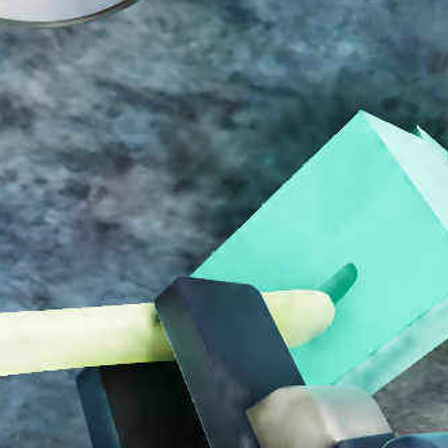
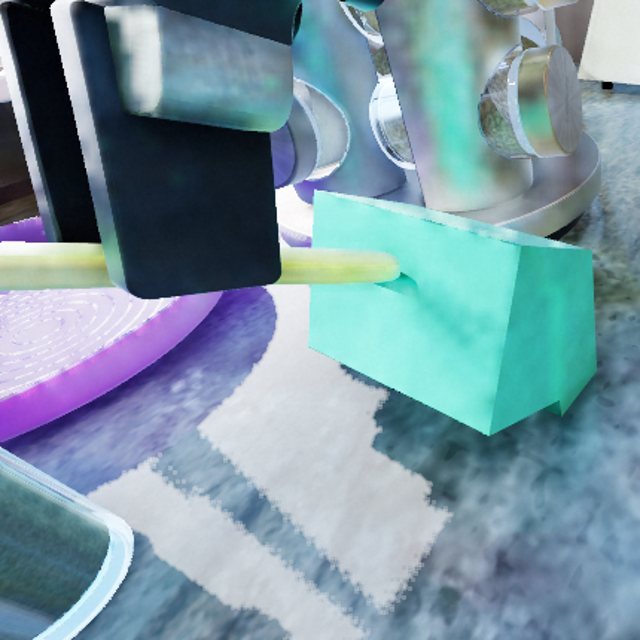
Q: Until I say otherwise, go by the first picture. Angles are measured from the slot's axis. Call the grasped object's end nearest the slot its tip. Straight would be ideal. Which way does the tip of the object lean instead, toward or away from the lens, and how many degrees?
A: Toward the lens, 3°

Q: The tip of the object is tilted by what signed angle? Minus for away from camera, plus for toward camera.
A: +3°

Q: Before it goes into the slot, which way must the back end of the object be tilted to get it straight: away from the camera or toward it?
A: The back end must be tilted 3° toward the camera.

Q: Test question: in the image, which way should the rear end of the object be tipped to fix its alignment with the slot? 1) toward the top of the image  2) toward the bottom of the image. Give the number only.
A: 1

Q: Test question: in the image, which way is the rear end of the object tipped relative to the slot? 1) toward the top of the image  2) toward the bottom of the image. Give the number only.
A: 2

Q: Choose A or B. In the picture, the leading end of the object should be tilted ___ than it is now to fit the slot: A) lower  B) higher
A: A

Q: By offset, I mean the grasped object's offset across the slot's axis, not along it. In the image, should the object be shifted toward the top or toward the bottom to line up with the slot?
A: Toward the top

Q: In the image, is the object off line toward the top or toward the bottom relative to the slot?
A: Toward the bottom
